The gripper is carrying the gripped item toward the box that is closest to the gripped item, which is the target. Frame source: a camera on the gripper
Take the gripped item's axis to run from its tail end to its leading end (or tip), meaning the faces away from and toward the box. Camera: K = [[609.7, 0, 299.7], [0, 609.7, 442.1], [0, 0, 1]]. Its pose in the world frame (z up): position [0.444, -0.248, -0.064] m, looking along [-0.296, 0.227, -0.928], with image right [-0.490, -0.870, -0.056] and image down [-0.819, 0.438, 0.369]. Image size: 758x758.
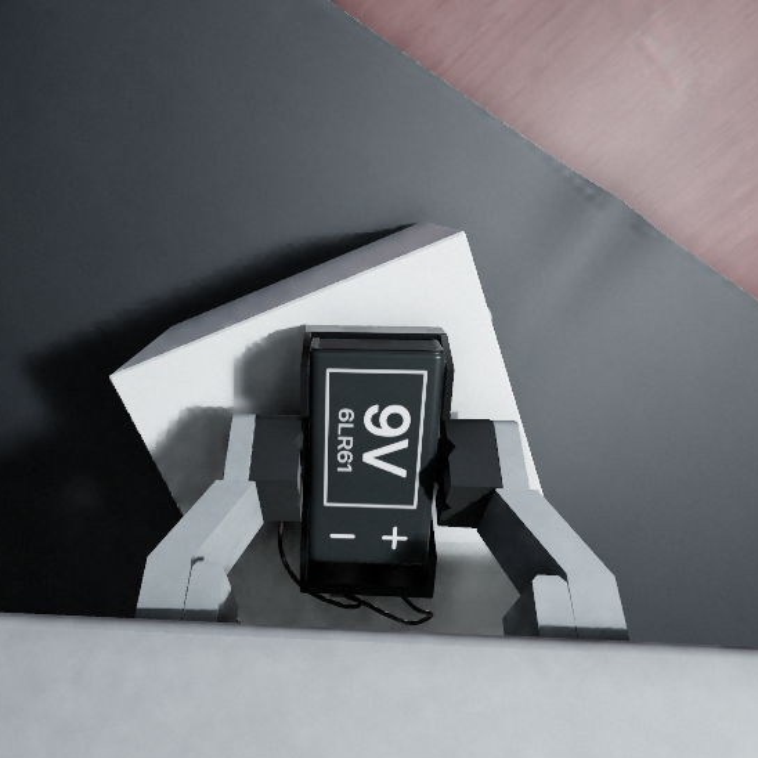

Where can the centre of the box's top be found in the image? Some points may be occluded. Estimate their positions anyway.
(360, 511)
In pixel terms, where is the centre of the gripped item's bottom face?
(368, 444)
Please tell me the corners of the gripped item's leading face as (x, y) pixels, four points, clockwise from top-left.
(306, 324), (441, 326), (422, 550), (305, 545)
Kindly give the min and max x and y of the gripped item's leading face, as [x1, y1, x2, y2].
[305, 324, 441, 550]
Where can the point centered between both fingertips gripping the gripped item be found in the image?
(370, 427)
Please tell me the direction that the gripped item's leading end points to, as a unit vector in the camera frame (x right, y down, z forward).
[0.07, -0.36, 0.93]
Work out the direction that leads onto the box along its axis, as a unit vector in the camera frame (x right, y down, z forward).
[0.06, -0.37, 0.93]
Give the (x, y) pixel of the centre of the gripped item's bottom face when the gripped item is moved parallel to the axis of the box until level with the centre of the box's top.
(367, 441)
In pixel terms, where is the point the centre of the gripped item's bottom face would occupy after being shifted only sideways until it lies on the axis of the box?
(360, 515)
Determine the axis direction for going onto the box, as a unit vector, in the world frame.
[0.00, 0.00, -1.00]
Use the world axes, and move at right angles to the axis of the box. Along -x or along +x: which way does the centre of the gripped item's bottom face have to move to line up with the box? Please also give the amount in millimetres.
-x, 16 mm
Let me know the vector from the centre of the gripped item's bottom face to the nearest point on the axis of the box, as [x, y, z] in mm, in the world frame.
[-15.8, 10.1, 0.0]
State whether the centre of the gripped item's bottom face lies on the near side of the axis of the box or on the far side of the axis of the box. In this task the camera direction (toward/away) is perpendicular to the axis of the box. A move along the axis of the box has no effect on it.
near side
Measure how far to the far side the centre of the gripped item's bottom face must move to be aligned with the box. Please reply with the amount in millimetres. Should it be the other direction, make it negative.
+18
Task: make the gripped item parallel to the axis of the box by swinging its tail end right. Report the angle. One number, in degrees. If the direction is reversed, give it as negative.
+1
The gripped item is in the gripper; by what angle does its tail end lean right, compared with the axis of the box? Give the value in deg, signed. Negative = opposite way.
-1
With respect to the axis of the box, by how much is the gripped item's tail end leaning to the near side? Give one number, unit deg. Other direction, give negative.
+1
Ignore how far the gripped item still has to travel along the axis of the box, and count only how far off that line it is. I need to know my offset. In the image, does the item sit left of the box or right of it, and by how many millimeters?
Right of it, 3 mm
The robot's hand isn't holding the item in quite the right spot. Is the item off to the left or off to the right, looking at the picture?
It's off to the right.
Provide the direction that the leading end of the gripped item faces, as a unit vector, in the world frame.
[-0.02, -0.01, -1.00]
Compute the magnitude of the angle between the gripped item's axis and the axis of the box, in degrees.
1 deg
